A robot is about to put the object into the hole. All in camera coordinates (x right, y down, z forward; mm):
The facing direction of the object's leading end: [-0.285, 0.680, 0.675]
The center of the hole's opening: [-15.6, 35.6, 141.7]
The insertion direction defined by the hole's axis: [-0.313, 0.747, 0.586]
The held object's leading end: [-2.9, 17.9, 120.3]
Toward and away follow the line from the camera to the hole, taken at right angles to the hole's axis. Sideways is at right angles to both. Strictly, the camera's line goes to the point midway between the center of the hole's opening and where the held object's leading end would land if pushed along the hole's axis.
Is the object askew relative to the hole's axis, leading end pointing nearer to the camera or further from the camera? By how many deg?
7° further

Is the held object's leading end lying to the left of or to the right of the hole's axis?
Right

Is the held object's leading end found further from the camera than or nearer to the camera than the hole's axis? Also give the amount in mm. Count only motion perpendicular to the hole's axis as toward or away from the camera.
4.8 mm nearer
